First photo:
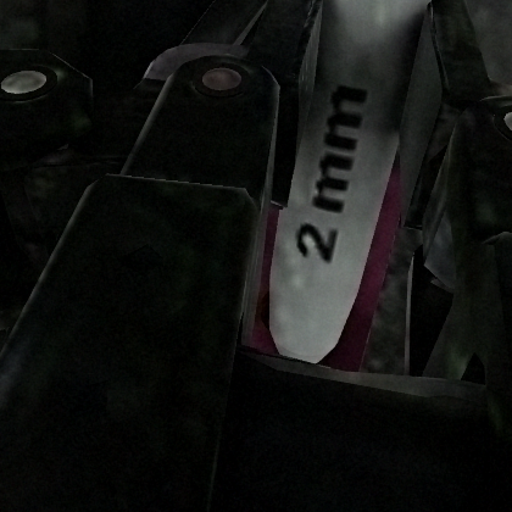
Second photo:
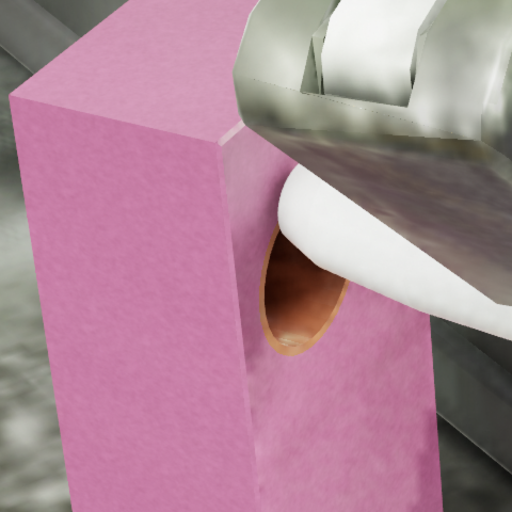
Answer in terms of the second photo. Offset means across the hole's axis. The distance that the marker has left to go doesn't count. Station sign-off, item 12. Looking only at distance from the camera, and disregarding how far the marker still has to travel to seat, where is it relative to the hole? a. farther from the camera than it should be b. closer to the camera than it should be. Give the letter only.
b
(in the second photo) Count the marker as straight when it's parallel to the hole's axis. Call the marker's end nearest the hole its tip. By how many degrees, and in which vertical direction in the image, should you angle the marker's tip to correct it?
2° down
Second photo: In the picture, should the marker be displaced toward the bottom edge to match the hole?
Yes
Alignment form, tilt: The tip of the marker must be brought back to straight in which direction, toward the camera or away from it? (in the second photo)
The tip must be brought back 2° away from the camera.
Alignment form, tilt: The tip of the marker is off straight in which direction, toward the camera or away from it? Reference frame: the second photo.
The tip is off straight by 2° toward the camera.
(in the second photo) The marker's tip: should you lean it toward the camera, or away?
away
